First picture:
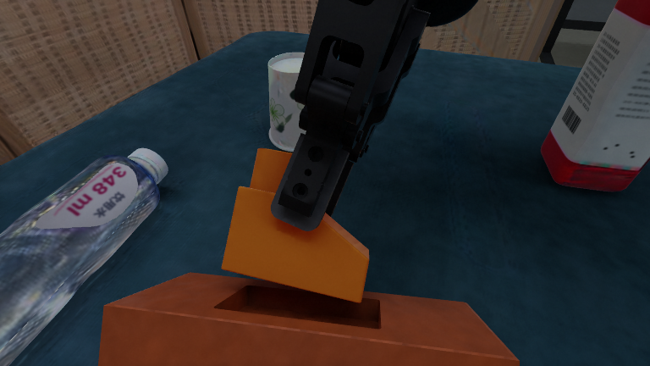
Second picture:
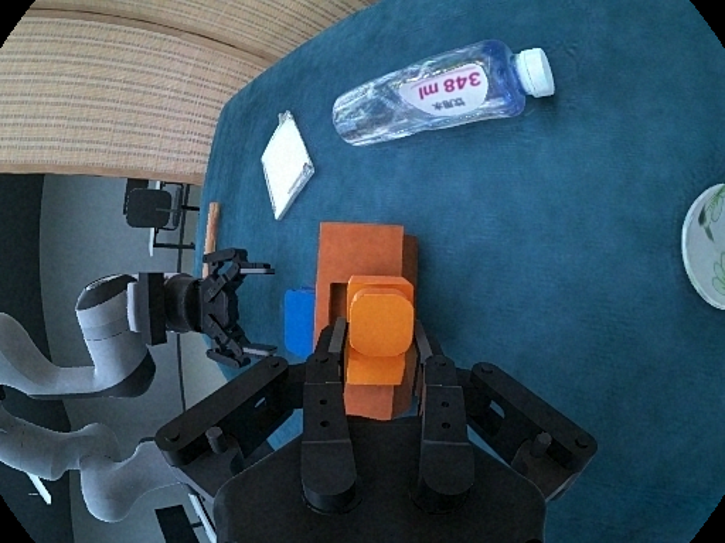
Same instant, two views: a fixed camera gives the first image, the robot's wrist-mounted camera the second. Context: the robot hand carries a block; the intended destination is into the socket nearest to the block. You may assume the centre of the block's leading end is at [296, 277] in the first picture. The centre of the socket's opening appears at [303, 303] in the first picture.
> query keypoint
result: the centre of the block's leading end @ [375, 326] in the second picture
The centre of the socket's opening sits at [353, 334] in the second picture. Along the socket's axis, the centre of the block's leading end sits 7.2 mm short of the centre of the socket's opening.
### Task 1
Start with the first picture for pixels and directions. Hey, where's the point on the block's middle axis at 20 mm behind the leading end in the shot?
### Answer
[304, 236]
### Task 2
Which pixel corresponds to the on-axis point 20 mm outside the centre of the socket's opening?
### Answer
[306, 257]
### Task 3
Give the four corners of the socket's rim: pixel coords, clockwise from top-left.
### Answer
[212, 308], [247, 284], [379, 299], [381, 329]
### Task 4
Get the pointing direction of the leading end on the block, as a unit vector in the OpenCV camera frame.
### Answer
[-0.19, 0.98, -0.05]
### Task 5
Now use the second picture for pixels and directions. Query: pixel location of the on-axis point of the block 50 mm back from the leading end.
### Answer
[379, 354]
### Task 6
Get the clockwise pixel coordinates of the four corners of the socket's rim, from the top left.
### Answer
[330, 282], [383, 285], [377, 383], [325, 379]
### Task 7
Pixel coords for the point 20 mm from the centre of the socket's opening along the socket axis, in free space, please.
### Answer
[352, 339]
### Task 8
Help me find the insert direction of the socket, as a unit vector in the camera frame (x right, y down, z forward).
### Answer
[0.02, 0.05, 1.00]
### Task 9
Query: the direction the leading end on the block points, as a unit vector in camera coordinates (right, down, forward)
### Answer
[0.01, -0.08, 1.00]
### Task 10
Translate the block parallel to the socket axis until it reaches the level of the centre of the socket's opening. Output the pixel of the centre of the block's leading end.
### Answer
[375, 324]
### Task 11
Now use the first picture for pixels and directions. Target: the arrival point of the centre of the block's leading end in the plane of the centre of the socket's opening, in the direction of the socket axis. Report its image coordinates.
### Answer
[295, 292]
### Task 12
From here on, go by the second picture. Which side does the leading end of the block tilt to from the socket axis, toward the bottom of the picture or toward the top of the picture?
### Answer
Up
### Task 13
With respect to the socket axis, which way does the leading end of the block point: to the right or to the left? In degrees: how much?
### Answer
Left, 1 degree
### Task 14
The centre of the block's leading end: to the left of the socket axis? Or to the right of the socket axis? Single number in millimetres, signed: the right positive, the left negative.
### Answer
+14.0
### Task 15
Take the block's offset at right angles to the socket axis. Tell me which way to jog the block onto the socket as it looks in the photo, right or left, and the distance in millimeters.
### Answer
Left, 14.0 millimeters
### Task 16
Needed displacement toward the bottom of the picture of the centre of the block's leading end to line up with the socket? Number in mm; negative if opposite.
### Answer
+6.2
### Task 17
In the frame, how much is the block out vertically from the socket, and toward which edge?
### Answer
6.2 mm, toward the top edge
